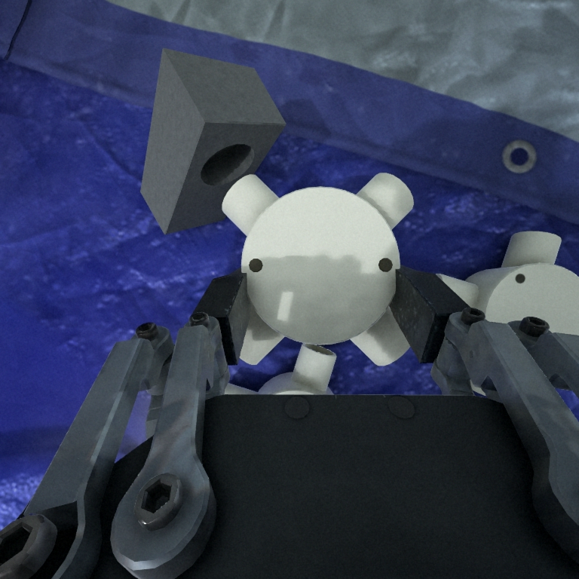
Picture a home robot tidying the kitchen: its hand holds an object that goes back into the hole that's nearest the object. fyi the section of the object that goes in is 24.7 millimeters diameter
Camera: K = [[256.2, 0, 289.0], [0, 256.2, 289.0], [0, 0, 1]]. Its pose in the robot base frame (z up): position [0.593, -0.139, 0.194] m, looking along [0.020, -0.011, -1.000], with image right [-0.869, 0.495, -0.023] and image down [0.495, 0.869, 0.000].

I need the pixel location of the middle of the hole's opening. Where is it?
(228, 166)
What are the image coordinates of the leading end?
(239, 194)
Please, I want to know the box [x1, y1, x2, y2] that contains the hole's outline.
[200, 144, 254, 185]
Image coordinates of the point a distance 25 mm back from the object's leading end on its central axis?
(274, 228)
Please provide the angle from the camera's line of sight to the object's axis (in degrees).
67
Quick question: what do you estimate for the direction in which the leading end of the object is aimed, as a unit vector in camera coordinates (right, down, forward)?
[-0.71, -0.71, 0.03]
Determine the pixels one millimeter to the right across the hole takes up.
2.0
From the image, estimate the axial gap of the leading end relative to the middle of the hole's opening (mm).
15
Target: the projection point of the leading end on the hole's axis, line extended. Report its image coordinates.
(242, 191)
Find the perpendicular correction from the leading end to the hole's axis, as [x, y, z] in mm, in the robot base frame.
[-2.0, 0.0, 0.4]
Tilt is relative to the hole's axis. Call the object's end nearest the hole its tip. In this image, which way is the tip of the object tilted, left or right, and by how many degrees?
Left, 15 degrees
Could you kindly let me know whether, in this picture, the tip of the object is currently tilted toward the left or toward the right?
The tip is tilted toward the left.
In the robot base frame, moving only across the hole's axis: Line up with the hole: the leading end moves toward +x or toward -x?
-x
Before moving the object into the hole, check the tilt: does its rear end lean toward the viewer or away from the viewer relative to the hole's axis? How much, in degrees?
1 deg toward
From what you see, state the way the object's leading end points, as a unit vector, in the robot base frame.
[0.26, -0.96, -0.01]
